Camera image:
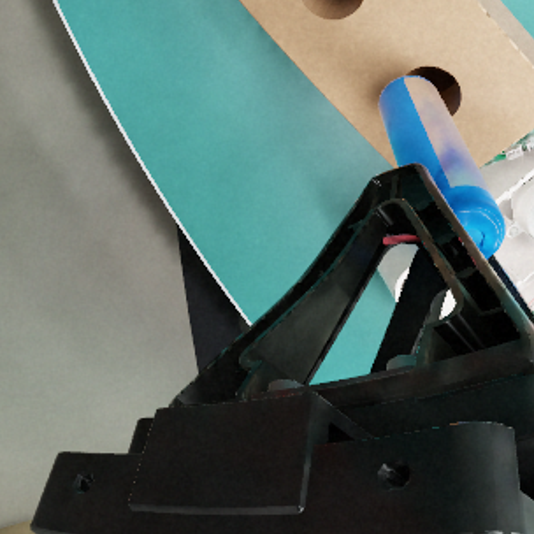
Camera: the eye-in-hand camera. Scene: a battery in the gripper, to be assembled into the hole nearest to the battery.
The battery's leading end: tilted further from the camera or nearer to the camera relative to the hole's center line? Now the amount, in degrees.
Nearer, 3°
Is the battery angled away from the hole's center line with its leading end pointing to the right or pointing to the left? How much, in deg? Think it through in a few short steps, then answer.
Leading end at [408, 101]
50 mm back along its center line: [450, 199]
If it were straight, that would be at [396, 190]
The difference has a component of 54.9 px to the right
At about 4.32 px/mm, that's 54.9 / 4.32 = 12.7 mm
Its back end leans asin(12.7 / 50) = 15° that way, so its leading end points to the left
Answer: Left, 15°
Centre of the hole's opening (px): [428, 96]
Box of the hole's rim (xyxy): [395, 66, 461, 124]
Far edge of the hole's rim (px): [425, 124]
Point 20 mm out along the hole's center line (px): [426, 125]
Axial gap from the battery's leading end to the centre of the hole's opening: 4.9 mm
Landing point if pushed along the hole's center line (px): [409, 94]
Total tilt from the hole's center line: 15°
